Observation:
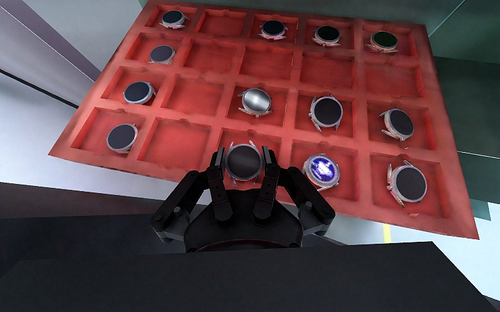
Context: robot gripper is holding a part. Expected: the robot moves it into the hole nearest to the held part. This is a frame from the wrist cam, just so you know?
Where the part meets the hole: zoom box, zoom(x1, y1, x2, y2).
zoom(170, 100, 340, 270)
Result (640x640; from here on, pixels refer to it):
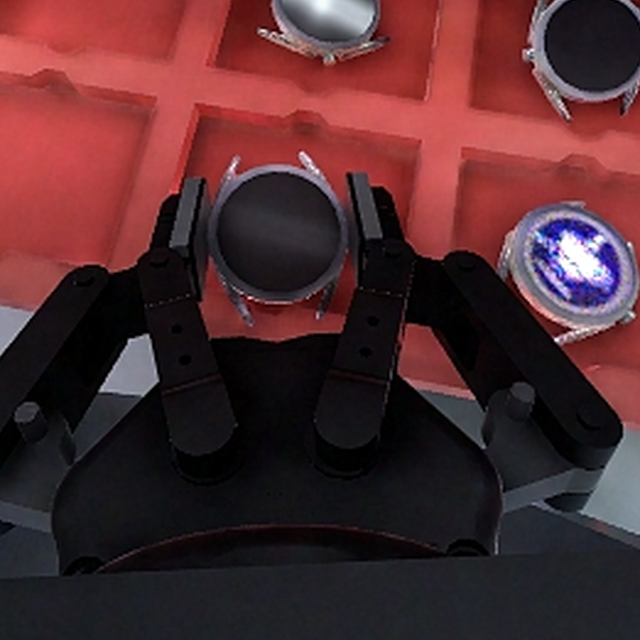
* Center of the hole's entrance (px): [288, 206]
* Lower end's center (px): [277, 237]
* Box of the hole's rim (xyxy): [140, 92, 424, 337]
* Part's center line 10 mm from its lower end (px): [279, 231]
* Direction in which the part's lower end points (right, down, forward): [-0.10, 0.24, 0.97]

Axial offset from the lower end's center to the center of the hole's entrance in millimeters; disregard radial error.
Hard to tell at this size: probably 7 to 30 mm. A closer look would settle it.
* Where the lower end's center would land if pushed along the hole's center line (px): [279, 248]
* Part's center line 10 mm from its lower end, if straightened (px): [275, 228]

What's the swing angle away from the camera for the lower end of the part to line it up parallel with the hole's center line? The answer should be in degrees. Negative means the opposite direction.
-6

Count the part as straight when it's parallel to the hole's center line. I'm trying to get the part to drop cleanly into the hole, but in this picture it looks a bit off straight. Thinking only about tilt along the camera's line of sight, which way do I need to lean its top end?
Away from the camera

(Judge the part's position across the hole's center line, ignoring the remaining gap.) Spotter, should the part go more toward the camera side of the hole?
No

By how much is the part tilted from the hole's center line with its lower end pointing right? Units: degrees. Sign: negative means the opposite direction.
-6
